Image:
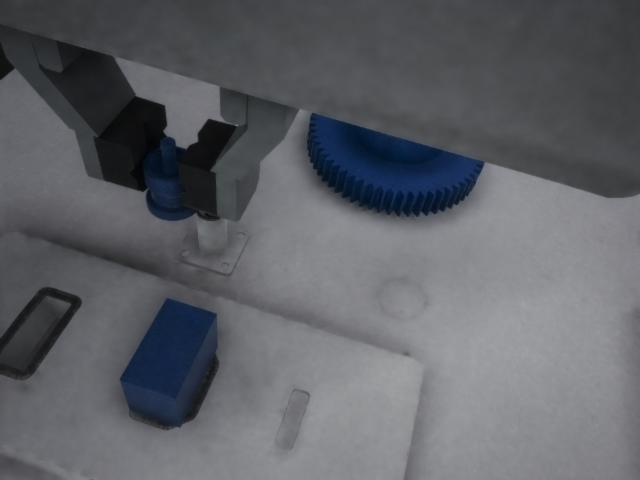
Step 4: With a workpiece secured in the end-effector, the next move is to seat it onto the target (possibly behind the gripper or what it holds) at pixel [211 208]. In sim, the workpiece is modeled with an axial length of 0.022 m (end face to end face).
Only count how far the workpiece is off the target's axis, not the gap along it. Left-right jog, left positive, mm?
-9.7 mm
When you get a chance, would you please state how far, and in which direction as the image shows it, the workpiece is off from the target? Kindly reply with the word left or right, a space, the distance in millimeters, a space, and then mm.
left 9.7 mm
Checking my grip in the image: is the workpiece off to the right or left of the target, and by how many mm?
Left, 9.7 mm
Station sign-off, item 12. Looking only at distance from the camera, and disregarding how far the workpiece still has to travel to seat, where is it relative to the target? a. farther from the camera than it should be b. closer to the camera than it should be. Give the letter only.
a
